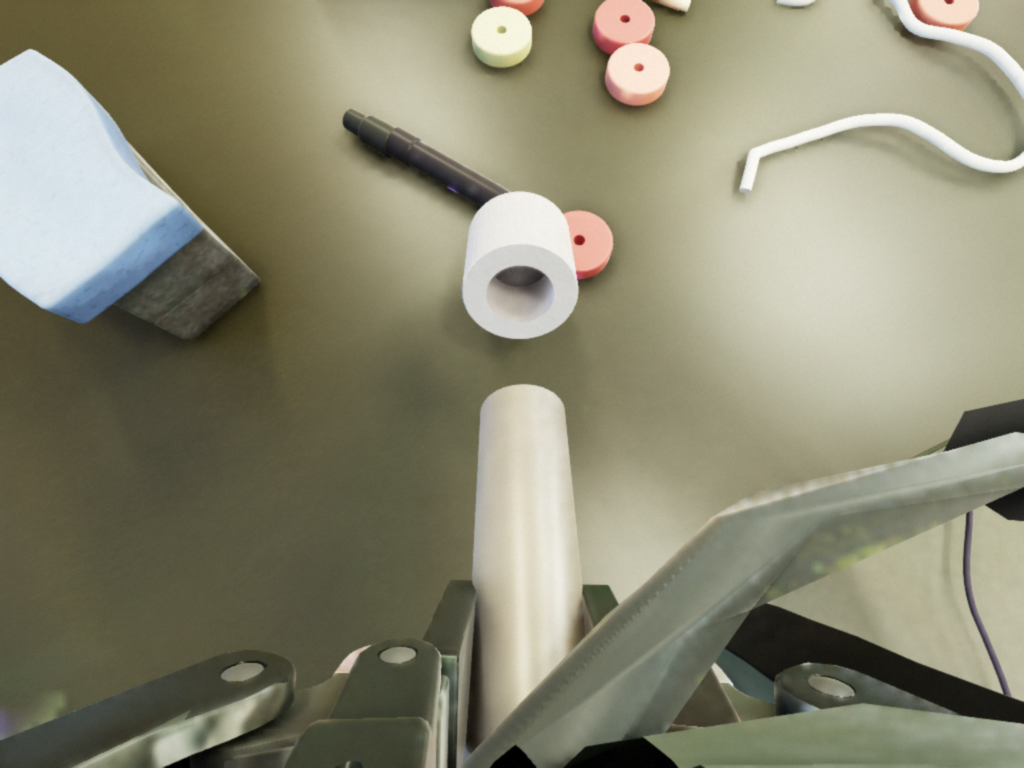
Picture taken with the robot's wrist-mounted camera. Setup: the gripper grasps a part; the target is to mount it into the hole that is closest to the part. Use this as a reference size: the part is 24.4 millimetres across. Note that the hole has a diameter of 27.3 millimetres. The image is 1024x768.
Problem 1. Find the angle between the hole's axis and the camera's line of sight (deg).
35.3
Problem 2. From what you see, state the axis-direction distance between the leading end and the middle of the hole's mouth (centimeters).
7.1
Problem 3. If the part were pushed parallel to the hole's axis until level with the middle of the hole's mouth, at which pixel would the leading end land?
(519, 276)
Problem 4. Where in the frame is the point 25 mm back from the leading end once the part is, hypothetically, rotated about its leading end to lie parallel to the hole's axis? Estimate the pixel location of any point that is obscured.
(524, 486)
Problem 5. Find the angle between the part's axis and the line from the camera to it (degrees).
49.4
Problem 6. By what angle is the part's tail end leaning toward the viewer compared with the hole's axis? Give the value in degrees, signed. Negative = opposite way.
-1.0
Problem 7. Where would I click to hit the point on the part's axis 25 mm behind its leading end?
(524, 487)
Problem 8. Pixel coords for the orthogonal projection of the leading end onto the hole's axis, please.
(523, 432)
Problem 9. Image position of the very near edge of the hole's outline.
(519, 265)
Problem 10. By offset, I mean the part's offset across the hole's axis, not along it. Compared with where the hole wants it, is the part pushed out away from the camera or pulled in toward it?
Pulled in
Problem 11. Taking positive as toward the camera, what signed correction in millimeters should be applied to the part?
-9 mm
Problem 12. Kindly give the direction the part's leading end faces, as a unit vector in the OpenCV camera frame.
[0.00, -0.72, 0.69]
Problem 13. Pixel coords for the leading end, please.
(522, 413)
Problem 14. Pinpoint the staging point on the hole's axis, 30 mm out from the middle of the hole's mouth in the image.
(521, 344)
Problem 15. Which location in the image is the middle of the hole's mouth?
(520, 295)
